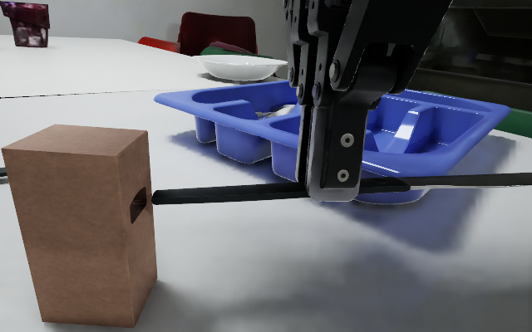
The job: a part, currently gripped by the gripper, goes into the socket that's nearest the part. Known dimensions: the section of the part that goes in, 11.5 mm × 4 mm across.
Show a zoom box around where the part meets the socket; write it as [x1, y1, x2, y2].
[90, 120, 250, 280]
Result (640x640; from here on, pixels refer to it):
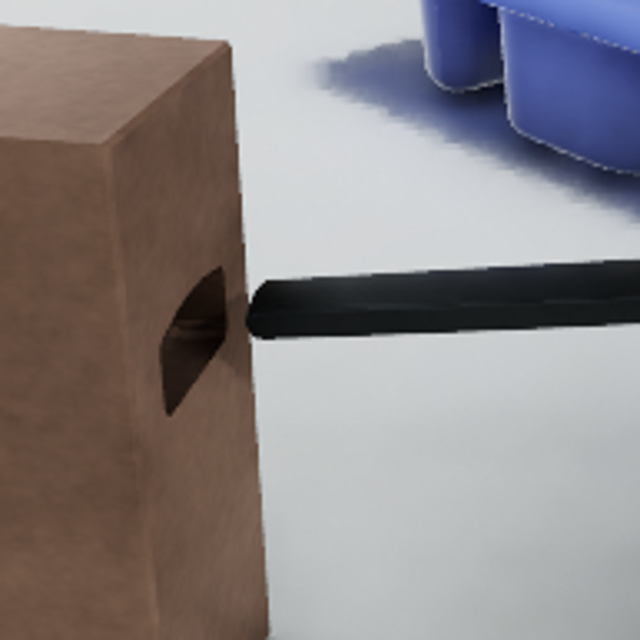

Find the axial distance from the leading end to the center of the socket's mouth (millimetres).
3 mm

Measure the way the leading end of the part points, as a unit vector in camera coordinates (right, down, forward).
[-0.98, 0.04, -0.17]

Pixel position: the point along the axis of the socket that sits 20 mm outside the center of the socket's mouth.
[397, 347]

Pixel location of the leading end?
[249, 308]

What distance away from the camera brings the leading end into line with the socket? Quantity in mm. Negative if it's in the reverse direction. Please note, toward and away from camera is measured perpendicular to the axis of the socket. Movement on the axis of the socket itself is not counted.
-6

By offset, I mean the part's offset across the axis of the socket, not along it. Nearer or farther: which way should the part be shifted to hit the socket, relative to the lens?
Nearer

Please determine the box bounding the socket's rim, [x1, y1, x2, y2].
[159, 267, 227, 414]

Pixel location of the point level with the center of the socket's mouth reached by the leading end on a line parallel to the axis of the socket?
[219, 306]

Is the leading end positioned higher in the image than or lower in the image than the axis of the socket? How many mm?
Higher, 3 mm

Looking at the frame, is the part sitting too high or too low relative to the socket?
Too high

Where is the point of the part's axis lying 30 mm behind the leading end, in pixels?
[540, 292]

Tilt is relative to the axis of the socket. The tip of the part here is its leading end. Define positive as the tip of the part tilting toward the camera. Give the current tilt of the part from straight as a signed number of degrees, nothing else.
9

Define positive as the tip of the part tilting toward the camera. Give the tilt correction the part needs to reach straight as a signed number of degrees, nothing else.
-9

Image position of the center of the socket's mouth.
[195, 333]

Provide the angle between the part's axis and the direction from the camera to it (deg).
81°

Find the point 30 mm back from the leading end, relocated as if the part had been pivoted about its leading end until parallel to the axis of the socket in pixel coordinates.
[538, 328]

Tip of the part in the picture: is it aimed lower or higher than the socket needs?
lower
